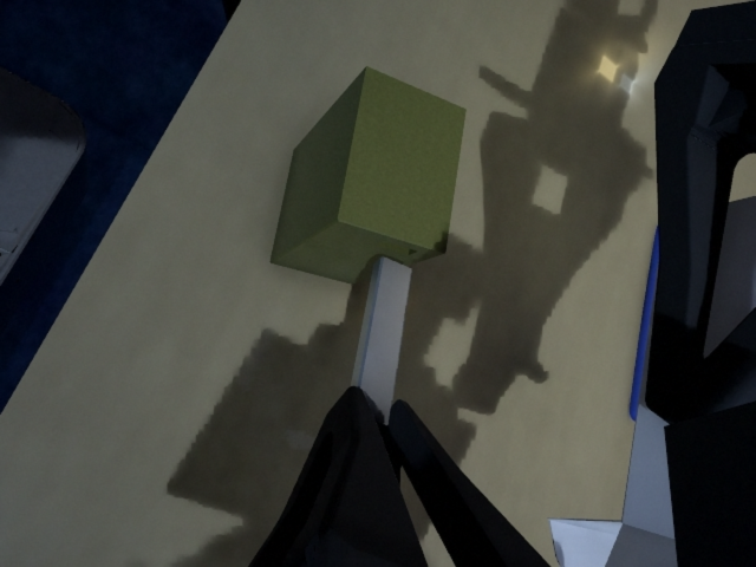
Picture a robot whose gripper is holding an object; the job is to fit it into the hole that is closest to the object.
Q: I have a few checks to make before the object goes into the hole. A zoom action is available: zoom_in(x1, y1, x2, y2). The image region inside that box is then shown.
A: zoom_in(310, 180, 510, 380)
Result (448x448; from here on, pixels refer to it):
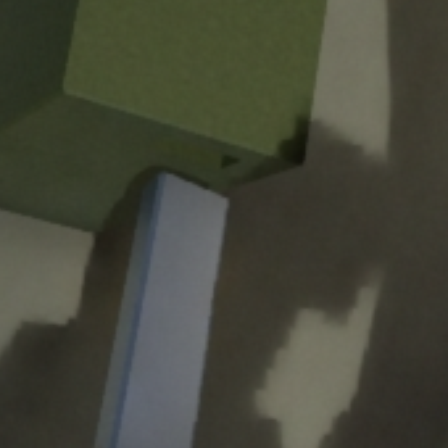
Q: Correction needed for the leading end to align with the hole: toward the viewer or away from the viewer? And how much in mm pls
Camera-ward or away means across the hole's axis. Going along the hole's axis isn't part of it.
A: away, 0.3 mm
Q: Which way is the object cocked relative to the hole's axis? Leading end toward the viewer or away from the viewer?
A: away
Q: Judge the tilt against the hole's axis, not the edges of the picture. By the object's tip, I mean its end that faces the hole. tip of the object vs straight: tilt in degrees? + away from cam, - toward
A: +18.6°
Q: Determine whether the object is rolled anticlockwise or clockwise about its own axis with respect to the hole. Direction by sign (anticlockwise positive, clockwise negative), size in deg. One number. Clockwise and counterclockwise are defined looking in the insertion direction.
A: 1.3
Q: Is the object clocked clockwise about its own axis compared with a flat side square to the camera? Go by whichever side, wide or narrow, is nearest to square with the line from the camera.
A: yes
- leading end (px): [187, 194]
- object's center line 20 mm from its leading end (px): [167, 312]
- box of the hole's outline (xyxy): [145, 136, 244, 168]
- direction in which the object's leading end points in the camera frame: [0.15, -0.84, 0.52]
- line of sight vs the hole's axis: 73.7 degrees
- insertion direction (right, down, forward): [0.16, -0.96, 0.22]
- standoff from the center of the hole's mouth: 6.5 mm
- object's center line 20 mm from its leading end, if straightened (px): [165, 327]
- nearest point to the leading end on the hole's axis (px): [187, 194]
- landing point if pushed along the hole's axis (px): [194, 152]
